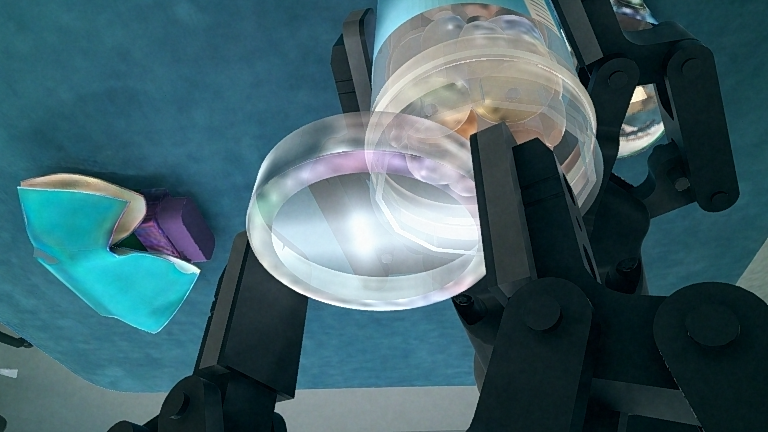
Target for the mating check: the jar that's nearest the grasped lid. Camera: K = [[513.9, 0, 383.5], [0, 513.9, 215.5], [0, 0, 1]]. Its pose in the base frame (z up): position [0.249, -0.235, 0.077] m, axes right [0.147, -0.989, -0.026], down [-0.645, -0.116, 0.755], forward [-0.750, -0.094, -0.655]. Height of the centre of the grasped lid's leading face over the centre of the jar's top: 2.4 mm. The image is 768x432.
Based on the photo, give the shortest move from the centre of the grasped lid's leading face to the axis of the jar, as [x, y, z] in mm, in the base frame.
[8.1, -23.6, 0.0]
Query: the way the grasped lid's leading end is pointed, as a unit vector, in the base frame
[0.00, 0.00, -1.00]
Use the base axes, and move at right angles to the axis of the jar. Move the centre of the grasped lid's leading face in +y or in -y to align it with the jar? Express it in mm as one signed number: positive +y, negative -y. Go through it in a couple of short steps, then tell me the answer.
Move right ≈ 24.9 mm, along [0.25, -0.97, 0.00]
Move away from the camera ≈ -2.0 mm, along [-0.97, -0.25, 0.00]
y: 24.9 × -0.97 + -2.0 × -0.25 = -23.7 mm
=> -23.7
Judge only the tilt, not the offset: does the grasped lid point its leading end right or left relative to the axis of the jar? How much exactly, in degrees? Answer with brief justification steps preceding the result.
Leading end at [377, 208]
10 mm back along its center line: [375, 242]
If it were straight, that would be at [375, 243]
The difference has a component of 0.1 px left
At about 4.56 px/mm, that's 0.1 / 4.56 = 0.0 mm
Its tail end leans asin(0.0 / 10) = 0° that way
=> 0°
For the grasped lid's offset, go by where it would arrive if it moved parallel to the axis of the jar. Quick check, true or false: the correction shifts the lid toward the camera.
True
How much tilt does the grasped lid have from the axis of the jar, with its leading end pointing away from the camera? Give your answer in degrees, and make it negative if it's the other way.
0
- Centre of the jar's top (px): [486, 189]
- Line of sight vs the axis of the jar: 47°
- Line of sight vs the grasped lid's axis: 48°
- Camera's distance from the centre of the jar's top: 11.9 cm
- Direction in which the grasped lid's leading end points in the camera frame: [0.03, -0.75, 0.66]
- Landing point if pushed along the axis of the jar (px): [377, 201]
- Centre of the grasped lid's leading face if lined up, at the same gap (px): [487, 197]
